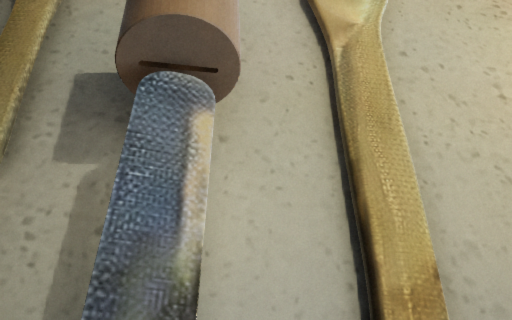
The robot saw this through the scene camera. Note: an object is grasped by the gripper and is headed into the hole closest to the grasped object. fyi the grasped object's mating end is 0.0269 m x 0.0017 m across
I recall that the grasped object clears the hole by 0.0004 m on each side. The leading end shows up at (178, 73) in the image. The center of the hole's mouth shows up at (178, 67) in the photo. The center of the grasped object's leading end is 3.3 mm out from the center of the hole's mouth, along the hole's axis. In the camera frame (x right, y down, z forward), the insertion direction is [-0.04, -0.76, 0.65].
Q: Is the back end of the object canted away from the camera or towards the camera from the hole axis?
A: Away
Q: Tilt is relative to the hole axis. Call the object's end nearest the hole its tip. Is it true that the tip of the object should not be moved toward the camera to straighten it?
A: Yes
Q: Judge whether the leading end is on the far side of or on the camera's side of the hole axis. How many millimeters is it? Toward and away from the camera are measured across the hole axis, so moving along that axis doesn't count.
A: Far side, 0.1 mm
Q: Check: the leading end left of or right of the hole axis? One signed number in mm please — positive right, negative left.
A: +0.3
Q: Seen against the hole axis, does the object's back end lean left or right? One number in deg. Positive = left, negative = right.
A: +1.2
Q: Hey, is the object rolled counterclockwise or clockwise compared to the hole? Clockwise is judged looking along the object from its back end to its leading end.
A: Clockwise
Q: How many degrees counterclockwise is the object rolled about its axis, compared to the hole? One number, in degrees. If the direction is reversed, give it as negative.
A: -4.6
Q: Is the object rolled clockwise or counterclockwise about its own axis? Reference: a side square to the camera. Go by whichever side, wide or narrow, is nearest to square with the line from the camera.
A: Clockwise
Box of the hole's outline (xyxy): [138, 60, 218, 72]
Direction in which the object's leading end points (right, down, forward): [-0.01, -0.78, 0.62]
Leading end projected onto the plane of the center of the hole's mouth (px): (179, 67)
